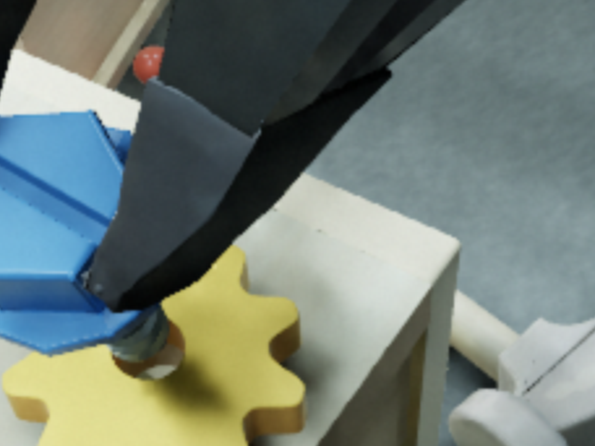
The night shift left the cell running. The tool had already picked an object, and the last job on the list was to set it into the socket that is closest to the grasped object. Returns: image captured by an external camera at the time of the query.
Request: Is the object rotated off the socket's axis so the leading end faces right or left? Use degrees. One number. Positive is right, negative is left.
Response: 8
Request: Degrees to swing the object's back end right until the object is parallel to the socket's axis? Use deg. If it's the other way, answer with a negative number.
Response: 8
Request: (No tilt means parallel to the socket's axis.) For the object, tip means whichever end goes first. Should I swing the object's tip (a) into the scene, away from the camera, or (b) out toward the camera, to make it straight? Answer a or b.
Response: b
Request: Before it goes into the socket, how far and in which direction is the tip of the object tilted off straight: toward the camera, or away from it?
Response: 14° away from the camera
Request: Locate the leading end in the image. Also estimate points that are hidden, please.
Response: (139, 329)
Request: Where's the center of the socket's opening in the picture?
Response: (147, 345)
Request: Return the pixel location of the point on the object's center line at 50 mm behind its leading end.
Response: (50, 211)
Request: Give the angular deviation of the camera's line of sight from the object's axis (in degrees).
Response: 22 degrees
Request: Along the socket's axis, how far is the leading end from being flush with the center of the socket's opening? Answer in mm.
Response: 5 mm
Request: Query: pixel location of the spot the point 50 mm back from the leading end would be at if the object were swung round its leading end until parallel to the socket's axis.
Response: (82, 127)
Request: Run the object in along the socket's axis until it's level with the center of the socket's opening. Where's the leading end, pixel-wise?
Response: (143, 346)
